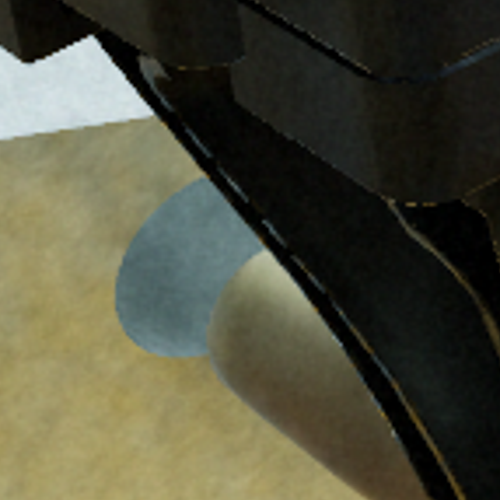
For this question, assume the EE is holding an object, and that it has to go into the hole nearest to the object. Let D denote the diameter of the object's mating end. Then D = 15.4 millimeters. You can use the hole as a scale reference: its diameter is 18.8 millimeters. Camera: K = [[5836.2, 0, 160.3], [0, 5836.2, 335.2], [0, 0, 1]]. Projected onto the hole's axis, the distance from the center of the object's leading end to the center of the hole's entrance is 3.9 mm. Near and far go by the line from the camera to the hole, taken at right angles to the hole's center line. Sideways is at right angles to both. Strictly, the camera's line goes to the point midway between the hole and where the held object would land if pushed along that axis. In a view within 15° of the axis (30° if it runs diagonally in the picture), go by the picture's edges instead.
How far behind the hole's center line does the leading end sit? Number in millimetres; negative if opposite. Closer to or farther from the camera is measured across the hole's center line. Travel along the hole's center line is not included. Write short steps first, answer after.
Leading end at (263, 311), hole at (217, 261)
Gap along the axis ≈ 3.9 mm
Pushed straight in, it lands at (240, 285)
Its miss has a component of 32.8 px away from the viewer
Scale that way ≈ 8.33 px/mm
Offset = 32.8 / 8.33 = 3.9 mm
=> 3.9

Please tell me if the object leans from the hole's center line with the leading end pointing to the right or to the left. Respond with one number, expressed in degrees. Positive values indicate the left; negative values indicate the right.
10

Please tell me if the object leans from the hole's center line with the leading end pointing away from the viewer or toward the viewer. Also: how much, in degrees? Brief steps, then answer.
Leading end at (263, 311)
10 mm back along its center line: (332, 358)
If it were straight, that would be at (324, 381)
The difference has a component of 9.8 px toward the viewer
At about 8.26 px/mm, that's 9.8 / 8.26 = 1.2 mm
Its tail end leans asin(1.2 / 10) = 7° that way, so its leading end points away from the viewer
=> 7 degrees away

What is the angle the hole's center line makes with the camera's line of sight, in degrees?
47

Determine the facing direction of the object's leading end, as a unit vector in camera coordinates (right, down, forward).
[-0.54, -0.38, 0.75]
